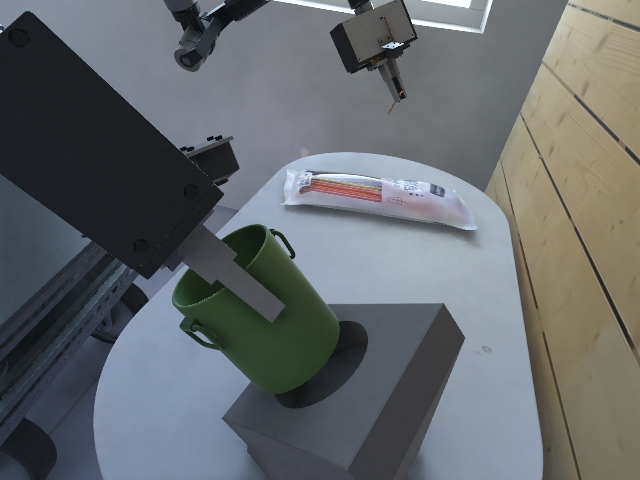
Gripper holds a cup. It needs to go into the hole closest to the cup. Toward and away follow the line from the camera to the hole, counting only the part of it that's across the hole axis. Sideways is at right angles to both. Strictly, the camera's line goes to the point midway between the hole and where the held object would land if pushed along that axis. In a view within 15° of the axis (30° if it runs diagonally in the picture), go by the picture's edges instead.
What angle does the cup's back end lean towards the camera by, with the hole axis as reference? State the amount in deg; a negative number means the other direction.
+6
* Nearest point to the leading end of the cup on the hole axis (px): [313, 353]
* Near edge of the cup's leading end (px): [316, 374]
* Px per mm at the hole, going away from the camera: 0.8
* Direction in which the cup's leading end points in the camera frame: [0.53, 0.73, 0.43]
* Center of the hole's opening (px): [319, 361]
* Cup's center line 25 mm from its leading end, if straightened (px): [276, 325]
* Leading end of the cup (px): [295, 348]
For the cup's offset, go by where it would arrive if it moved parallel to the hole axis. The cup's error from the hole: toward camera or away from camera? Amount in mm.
Away from camera, 21 mm.
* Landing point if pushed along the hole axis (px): [301, 356]
